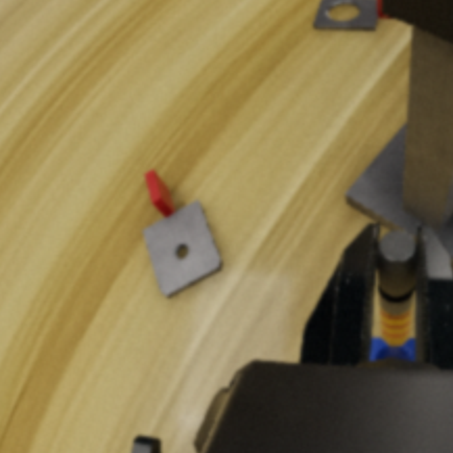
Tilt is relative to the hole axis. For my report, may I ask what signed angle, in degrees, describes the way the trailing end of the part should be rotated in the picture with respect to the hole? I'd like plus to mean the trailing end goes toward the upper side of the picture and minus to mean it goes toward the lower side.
-9.0°
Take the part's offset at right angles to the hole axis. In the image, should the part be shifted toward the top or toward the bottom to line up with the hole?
Toward the bottom
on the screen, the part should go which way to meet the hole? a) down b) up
a
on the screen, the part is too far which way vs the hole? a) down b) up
b
